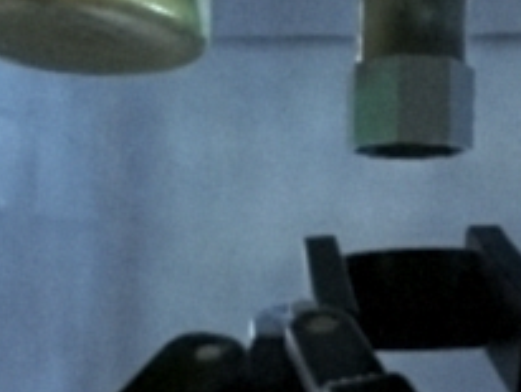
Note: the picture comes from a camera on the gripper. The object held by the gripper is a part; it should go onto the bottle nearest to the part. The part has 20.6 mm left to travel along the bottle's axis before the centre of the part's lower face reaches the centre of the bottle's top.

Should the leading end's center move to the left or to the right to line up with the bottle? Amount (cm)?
0.03 cm left

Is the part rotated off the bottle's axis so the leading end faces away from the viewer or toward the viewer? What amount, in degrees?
4° away

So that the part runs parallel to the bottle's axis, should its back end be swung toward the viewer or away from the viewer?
Away

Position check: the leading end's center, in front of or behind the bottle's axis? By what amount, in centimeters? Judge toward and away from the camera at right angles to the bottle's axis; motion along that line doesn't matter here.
Unclear from this view: probably between 0.20 cm behind and 1.70 cm behind. I'd look again from closer, or from another side.

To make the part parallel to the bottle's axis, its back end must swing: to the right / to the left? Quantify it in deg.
4° left

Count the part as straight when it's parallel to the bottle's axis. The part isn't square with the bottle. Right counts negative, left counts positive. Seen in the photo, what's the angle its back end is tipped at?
-4°
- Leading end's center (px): [408, 254]
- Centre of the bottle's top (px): [407, 151]
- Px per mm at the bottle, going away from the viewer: 0.7
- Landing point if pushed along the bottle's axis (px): [409, 157]
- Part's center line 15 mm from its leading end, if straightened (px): [407, 325]
